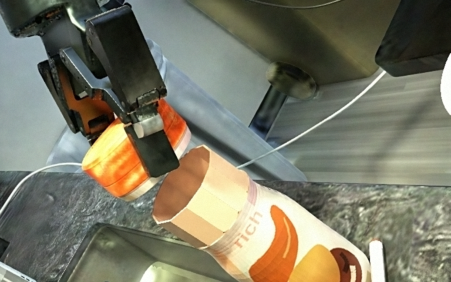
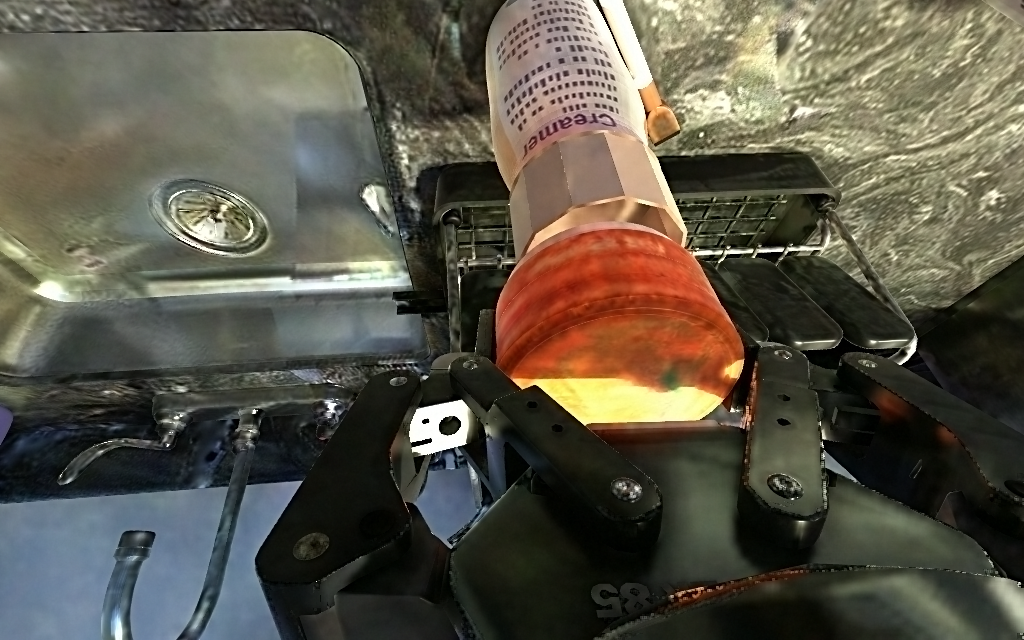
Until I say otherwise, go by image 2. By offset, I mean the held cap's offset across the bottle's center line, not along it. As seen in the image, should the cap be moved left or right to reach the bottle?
Right
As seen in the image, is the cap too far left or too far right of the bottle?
Too far left
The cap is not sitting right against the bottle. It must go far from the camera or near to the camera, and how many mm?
Far from the camera, by 4 mm.
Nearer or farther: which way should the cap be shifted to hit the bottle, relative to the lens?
Farther
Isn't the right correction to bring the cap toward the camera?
No
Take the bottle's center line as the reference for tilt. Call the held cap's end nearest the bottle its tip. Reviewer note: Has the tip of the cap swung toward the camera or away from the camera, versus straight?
The tip has swung 11° away from the camera.
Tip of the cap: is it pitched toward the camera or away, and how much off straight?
Away, 11°
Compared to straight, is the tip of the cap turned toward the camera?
No
